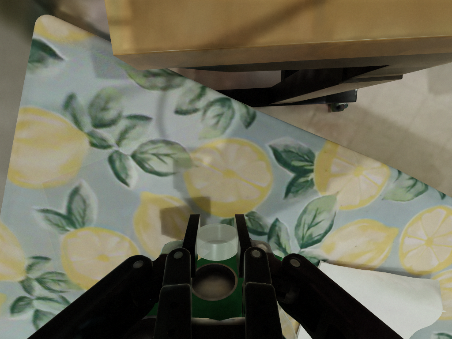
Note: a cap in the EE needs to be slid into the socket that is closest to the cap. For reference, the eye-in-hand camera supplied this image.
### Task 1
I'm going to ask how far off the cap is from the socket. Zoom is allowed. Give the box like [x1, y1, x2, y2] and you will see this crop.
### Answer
[140, 199, 280, 339]
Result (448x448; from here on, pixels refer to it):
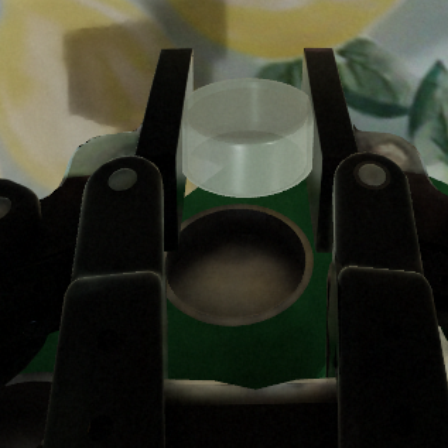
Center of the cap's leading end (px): (247, 159)
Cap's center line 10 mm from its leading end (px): (247, 113)
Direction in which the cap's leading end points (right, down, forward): [-0.01, 0.99, 0.14]
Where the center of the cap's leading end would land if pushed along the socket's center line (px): (247, 272)
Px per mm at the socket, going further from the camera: 3.5
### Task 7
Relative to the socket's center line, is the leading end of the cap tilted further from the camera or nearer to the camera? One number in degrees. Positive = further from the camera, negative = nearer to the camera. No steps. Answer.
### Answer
-5.5
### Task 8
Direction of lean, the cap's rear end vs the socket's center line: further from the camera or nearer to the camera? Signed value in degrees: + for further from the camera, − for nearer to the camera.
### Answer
5.5
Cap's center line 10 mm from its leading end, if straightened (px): (247, 116)
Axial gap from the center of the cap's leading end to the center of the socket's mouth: 0.028 m
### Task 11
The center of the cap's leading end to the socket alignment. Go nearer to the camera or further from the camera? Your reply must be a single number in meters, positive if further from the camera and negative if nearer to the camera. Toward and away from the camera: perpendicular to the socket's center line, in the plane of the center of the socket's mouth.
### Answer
0.004
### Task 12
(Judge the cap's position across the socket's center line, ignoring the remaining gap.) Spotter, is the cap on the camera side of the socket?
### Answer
Yes
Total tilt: 5.5°
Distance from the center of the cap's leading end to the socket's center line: 0.005 m
